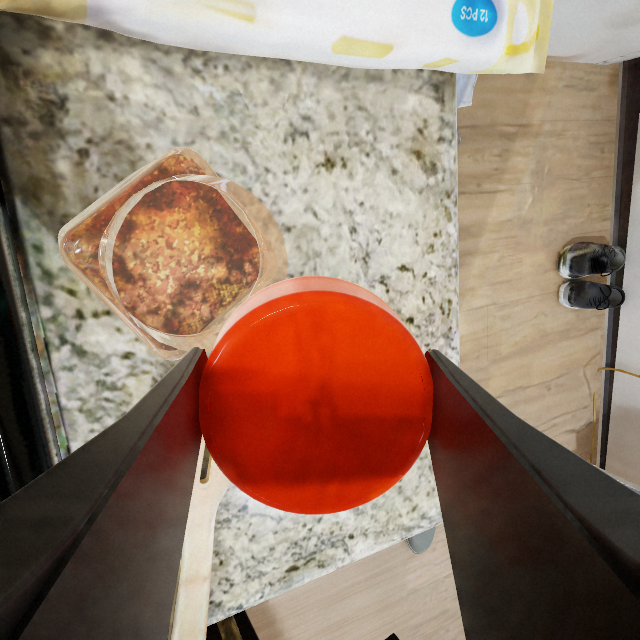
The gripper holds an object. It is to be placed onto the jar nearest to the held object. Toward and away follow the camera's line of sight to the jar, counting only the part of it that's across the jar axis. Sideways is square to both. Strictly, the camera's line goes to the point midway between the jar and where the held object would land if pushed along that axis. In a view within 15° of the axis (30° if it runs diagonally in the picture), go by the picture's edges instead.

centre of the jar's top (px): (207, 266)
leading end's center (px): (313, 379)
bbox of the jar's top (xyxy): [111, 174, 288, 352]
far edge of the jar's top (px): (279, 306)
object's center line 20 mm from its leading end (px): (318, 408)
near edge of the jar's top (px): (122, 220)
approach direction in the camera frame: [-0.45, -0.18, 0.87]
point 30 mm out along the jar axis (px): (239, 277)
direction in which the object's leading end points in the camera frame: [-0.06, -0.22, 0.97]
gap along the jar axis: 26 mm
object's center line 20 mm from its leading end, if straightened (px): (350, 402)
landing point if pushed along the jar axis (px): (277, 356)
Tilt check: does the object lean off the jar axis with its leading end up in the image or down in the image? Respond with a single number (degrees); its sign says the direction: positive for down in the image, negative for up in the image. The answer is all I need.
-13
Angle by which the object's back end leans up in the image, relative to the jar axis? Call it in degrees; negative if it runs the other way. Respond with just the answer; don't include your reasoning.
-13
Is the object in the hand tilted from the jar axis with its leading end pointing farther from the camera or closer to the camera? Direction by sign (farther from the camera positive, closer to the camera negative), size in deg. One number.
20
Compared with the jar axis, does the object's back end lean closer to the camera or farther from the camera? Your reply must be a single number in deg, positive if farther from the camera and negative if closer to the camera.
-20
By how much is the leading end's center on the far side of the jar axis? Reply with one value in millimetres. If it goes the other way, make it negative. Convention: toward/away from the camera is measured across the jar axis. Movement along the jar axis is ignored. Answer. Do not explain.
33
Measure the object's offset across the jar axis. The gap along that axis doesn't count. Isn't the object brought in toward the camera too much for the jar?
No
